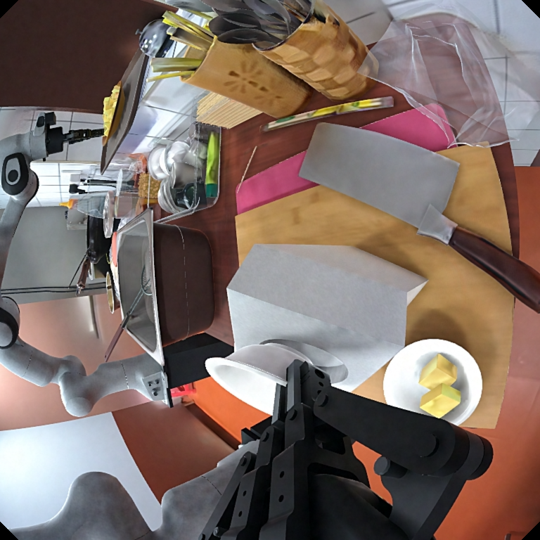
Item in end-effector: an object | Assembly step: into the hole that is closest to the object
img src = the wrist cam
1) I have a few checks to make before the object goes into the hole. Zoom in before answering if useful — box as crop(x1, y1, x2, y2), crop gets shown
crop(180, 180, 420, 420)
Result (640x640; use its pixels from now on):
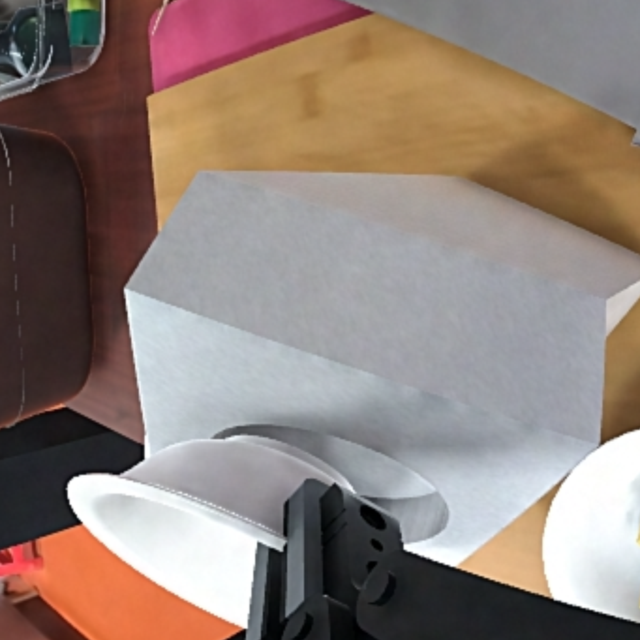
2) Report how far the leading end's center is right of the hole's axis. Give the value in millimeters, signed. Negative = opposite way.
-11.3
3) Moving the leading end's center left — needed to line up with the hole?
no
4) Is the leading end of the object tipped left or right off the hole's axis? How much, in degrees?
right, 4°
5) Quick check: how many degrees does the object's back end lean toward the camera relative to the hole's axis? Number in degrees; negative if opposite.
+1
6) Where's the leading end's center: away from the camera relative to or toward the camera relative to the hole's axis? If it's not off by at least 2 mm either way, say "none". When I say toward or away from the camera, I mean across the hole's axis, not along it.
toward
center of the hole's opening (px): [324, 492]
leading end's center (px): [286, 478]
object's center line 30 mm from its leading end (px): [239, 574]
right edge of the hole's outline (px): [443, 530]
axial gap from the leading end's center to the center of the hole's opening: 3.1 mm
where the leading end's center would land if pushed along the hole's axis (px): [290, 468]
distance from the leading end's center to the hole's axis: 14.1 mm
